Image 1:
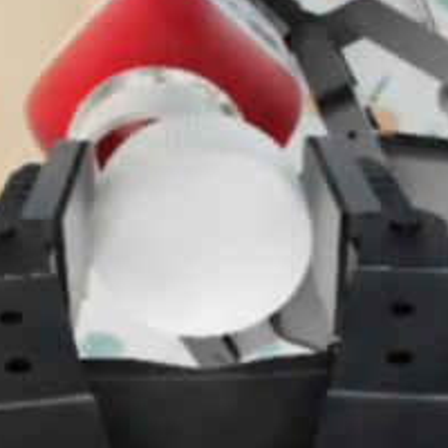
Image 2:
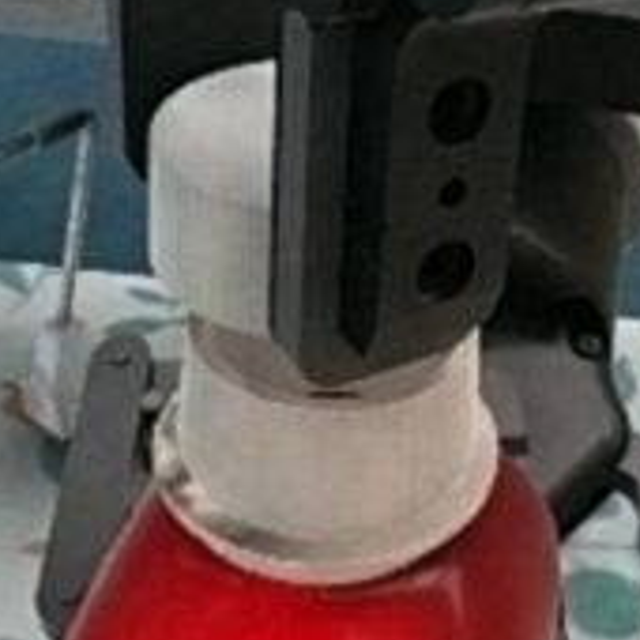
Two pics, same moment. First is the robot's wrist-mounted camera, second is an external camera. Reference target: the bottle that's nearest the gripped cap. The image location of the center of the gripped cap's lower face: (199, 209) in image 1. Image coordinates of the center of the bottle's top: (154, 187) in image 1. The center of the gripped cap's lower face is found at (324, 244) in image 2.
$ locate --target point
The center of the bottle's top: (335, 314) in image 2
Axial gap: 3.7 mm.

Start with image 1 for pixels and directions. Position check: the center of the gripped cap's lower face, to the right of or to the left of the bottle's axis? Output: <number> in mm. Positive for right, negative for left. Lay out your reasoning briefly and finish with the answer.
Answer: Leading end at (199, 209), bottle at (154, 187)
Gap along the axis ≈ 3.7 mm
Pushed straight on, it lands at (198, 201)
Its miss has a component of 45.2 px right
Scale that way ≈ 5.04 px/mm
Offset = 45.2 / 5.04 = 9.0 mm
=> 9.0

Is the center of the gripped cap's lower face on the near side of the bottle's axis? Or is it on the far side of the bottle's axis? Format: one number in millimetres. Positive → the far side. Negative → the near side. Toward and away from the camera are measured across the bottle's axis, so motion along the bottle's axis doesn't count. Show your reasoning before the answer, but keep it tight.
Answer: Image 1: leading end at (199, 209), bottle at (154, 187)
Image 2: leading end at (324, 244), bottle at (335, 314)
Let g be the gap along the axis, d the offset away from image 1's camera, and s the offset to the right in image 1
s ≈ 9.0 mm
In image 1 it looks 3.4 mm out along the axis: 0.42 g + 0.91 d - 0.06 s = 3.4
In image 2 it looks 8.1 mm out along the axis: 0.83 g + 0.25 d + 0.49 s = 8.1
Solving: g = 3.6 mm, d = 2.6 mm
=> 2.6

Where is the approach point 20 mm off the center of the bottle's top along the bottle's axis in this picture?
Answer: (149, 234)

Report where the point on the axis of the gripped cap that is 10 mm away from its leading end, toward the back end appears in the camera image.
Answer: (199, 232)

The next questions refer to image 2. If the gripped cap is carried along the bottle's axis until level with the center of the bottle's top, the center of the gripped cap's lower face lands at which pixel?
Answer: (323, 271)
